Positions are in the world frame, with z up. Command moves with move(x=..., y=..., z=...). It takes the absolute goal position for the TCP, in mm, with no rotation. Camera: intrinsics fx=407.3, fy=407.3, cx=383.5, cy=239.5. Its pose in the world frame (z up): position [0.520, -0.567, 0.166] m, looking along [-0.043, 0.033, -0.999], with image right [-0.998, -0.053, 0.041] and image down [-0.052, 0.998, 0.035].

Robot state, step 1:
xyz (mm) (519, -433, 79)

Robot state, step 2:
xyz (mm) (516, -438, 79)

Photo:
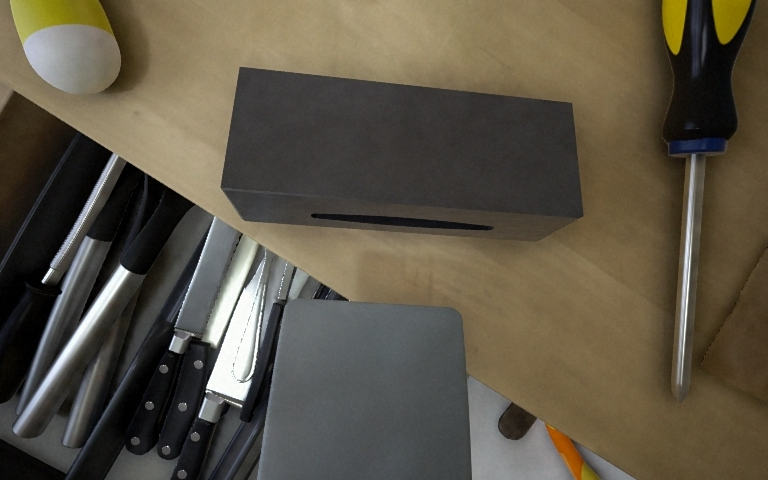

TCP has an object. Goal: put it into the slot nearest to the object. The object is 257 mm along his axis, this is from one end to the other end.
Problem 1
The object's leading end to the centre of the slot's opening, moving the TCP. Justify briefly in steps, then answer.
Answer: Now at (516, -438, 79)
Move by (-8, -25, -10)
x: 516 - 8 = 508
y: -438 - 25 = -463
z: 79 - 10 = 69
Answer: move(x=508, y=-463, z=69)
